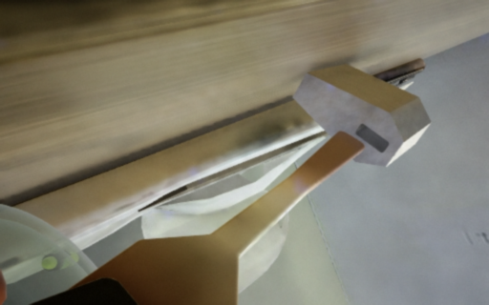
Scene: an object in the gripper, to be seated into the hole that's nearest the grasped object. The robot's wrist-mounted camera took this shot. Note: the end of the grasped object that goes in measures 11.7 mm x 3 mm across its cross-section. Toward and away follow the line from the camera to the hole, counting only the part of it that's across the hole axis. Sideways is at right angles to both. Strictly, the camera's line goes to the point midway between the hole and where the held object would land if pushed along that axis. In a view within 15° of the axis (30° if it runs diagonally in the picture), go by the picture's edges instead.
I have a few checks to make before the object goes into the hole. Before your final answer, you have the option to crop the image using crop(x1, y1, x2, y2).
crop(300, 70, 430, 200)
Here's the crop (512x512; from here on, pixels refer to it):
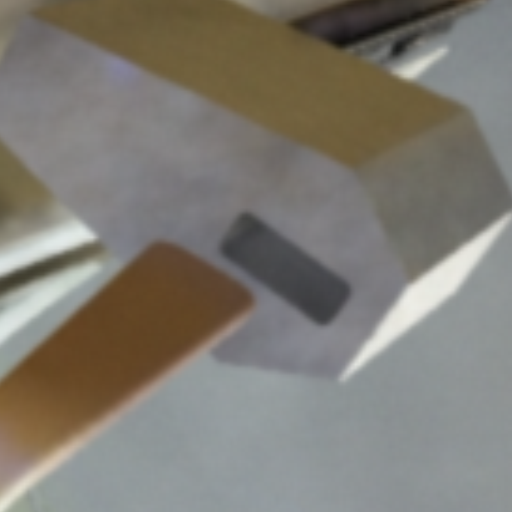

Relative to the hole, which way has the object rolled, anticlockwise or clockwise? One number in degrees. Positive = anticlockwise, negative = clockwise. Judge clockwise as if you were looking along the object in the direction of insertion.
+4

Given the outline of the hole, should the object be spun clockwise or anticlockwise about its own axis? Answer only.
clockwise

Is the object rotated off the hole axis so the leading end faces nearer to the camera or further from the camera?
further

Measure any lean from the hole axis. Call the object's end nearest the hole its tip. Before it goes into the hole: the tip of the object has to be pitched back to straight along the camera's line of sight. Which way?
Toward the lens

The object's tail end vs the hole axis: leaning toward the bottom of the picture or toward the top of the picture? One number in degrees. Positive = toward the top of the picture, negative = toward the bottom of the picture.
-4

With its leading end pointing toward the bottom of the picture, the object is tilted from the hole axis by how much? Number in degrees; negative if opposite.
-4

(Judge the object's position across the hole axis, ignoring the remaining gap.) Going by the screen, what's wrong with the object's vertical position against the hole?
It's high

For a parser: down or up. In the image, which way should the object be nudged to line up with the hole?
down
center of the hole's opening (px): (284, 268)
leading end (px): (206, 275)
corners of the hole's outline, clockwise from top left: (243, 207), (356, 288), (326, 330), (215, 249)
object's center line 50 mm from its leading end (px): (30, 421)
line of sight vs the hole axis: 21 deg
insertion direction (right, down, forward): [0.52, -0.21, 0.83]
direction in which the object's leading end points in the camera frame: [0.44, -0.25, 0.86]
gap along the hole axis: 18.4 mm
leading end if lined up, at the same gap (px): (223, 305)
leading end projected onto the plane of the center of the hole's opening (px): (268, 241)
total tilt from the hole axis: 5 deg
